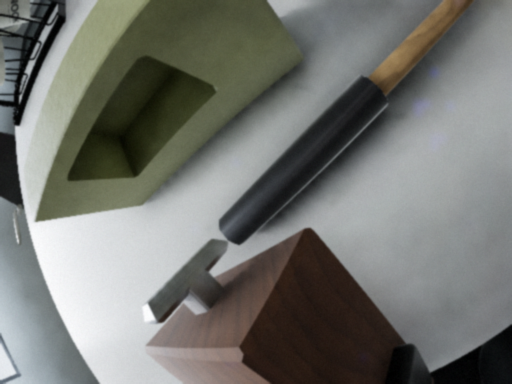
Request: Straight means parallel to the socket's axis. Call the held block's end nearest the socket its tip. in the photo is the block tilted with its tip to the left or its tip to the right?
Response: left
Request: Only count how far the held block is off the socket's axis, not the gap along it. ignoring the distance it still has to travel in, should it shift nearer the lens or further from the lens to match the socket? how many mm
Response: further from the lens, 9.7 mm
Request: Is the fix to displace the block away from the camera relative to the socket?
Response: Yes
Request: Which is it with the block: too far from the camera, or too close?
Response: Too close to the camera, 9.7 mm.
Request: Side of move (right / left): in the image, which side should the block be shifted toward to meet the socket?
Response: Right
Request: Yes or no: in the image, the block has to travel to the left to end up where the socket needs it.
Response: No
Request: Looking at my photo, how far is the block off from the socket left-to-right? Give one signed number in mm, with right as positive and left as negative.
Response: -5.7 mm
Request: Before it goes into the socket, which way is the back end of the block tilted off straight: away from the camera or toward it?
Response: The back end is tilted 8° away from the camera.
